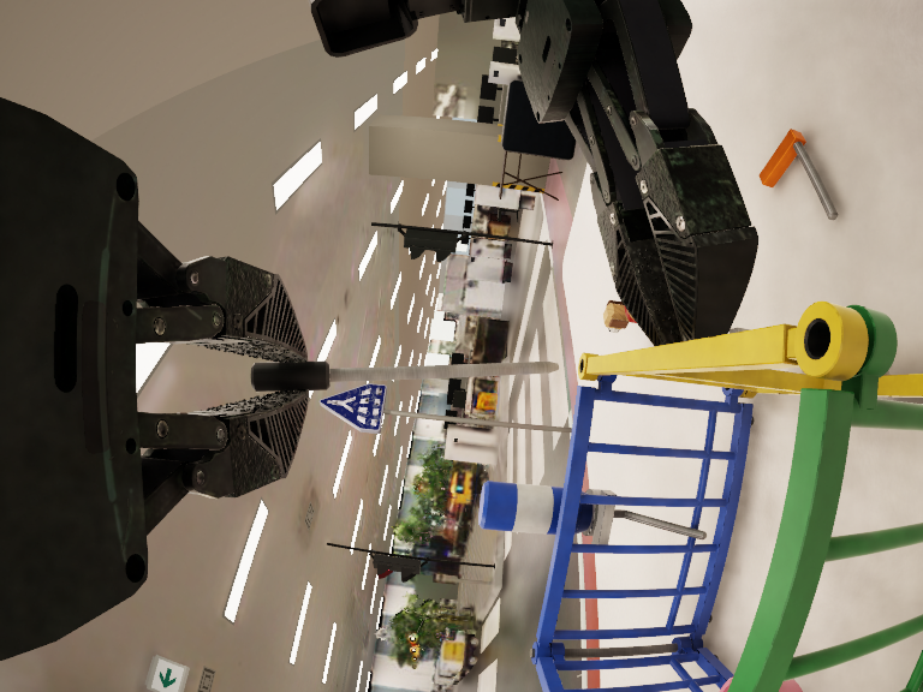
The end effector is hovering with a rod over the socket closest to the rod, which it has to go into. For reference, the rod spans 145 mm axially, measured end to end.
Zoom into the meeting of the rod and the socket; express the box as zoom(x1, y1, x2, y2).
zoom(470, 300, 600, 430)
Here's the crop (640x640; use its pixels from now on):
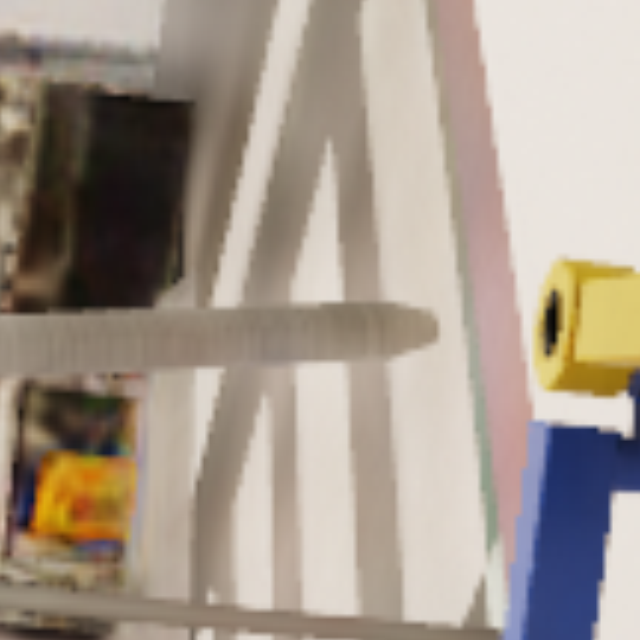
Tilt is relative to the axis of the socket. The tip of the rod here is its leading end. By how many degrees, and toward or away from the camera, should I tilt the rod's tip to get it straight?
15 degrees, toward the camera.
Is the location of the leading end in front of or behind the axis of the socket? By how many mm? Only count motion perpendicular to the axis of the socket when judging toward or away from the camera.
Unclear from this view: somewhere between 8.0 mm in front and 2.0 mm behind. A closer look or another angle would help.
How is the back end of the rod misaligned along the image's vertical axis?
Tilted down
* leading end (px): [432, 328]
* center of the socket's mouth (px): [551, 323]
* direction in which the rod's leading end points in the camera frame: [0.97, -0.02, 0.26]
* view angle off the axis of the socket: 75°
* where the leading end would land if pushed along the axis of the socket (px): [558, 343]
